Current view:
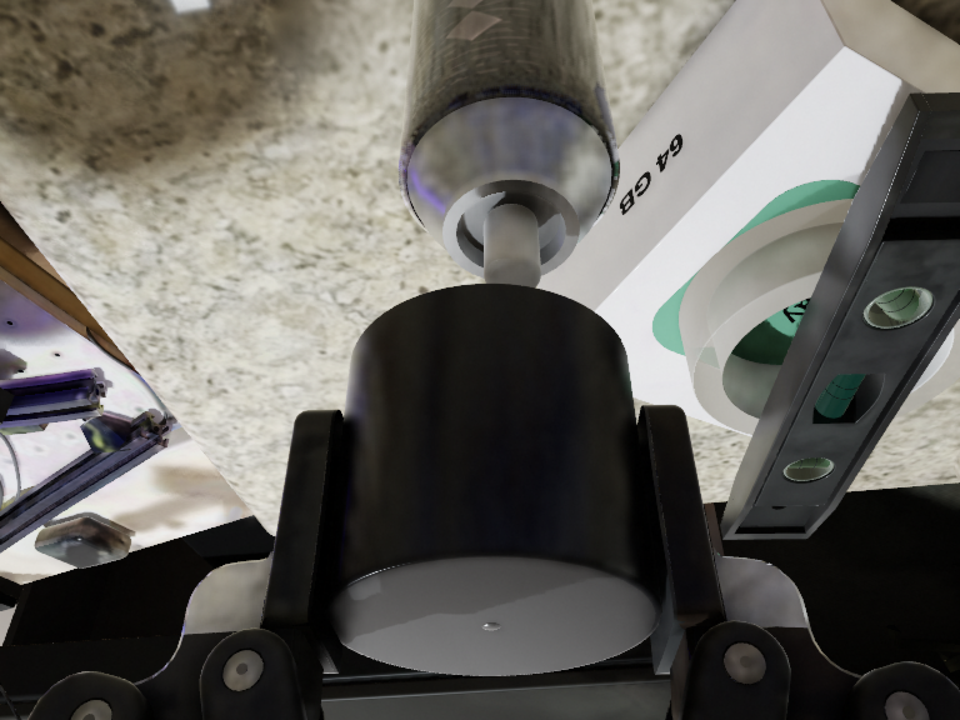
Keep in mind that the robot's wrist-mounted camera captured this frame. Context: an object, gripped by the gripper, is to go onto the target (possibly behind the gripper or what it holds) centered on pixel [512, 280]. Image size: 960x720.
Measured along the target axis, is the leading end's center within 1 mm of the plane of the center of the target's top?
no
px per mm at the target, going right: 4.8
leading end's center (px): (489, 376)
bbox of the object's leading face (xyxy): [350, 282, 628, 449]
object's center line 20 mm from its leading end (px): (489, 470)
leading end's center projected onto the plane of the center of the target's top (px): (487, 274)
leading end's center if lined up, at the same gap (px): (516, 382)
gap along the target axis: 2.67 cm

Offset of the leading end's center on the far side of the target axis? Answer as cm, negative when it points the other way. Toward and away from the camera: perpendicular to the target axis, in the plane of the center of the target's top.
-0.20

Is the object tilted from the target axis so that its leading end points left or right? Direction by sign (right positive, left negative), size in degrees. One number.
+0.3
